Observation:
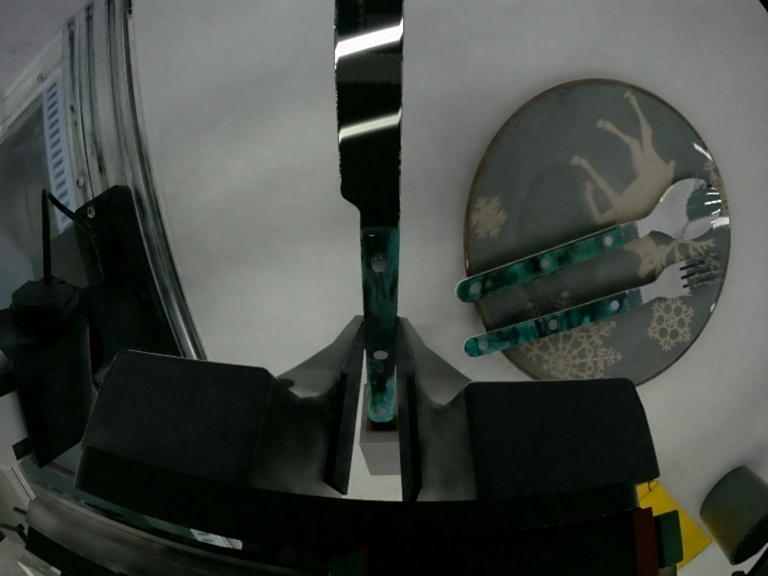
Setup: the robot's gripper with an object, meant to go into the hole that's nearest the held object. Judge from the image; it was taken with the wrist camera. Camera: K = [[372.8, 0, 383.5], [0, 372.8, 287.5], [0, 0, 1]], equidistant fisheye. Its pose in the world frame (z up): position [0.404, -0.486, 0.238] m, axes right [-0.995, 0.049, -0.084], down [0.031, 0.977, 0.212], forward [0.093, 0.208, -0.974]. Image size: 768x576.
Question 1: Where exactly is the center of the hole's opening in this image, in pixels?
(383, 423)

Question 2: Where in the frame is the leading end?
(381, 416)

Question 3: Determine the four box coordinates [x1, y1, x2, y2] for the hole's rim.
[369, 416, 396, 431]

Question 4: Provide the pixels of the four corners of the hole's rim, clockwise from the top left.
(370, 417), (396, 416), (396, 430), (369, 431)

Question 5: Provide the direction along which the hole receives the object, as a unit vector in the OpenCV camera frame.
[0.11, 0.79, 0.61]

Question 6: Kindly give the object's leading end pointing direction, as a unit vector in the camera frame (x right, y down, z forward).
[0.00, 0.75, 0.66]

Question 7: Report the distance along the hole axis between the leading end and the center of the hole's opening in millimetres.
5.4 mm

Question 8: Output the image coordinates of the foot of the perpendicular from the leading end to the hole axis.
(381, 418)

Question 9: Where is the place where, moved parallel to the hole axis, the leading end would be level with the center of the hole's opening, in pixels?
(382, 421)

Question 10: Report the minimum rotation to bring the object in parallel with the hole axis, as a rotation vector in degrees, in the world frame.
[3, 3, 6]

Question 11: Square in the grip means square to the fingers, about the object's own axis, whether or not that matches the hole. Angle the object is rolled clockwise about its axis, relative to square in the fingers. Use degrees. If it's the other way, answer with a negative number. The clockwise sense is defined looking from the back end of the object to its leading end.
-2

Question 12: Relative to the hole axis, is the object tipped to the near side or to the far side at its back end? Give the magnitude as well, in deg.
5 degrees to the near side

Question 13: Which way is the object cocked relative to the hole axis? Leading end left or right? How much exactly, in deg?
6 degrees left

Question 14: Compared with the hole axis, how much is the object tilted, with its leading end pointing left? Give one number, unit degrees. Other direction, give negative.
6

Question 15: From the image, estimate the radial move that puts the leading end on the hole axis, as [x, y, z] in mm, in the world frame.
[-0.4, 0.5, 1.1]

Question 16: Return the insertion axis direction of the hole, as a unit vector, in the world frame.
[-0.03, 0.90, -0.43]
